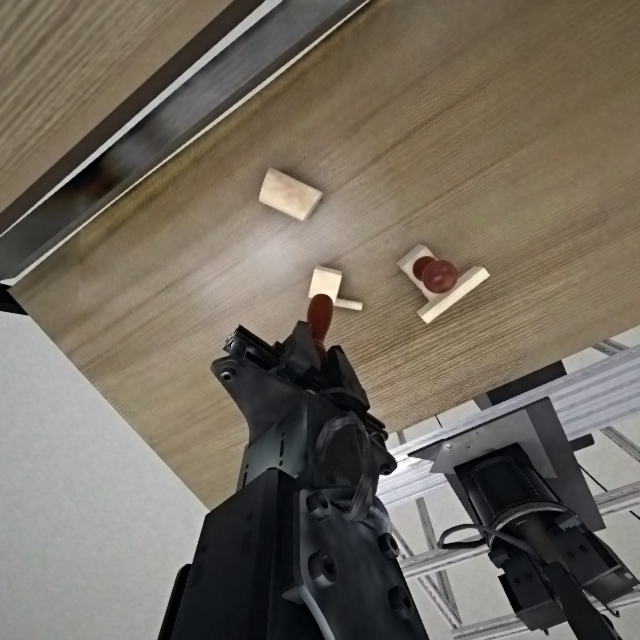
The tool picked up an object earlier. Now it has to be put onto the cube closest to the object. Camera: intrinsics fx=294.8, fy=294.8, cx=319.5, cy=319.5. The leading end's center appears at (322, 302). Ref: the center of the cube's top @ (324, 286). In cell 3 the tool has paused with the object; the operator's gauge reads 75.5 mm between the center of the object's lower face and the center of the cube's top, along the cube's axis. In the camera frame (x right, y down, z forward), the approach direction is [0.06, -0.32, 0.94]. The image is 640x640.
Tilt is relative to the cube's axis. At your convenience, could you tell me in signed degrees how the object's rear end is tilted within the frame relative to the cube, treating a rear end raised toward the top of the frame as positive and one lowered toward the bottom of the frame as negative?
-15°

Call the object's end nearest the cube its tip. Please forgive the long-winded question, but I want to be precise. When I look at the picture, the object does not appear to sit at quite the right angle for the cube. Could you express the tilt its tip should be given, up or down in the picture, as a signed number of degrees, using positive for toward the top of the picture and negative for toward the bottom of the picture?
-15°

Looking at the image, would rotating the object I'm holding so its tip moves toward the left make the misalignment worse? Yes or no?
No

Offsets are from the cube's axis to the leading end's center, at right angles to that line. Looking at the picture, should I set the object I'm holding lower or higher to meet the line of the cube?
lower

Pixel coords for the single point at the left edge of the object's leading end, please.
(310, 302)

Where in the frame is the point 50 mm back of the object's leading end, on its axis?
(314, 343)

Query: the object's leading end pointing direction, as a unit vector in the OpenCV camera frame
[0.10, -0.56, 0.82]

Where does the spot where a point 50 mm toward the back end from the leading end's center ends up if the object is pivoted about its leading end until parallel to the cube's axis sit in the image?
(317, 324)

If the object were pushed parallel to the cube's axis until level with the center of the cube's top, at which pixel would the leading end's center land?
(325, 282)

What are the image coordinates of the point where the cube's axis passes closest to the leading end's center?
(320, 308)
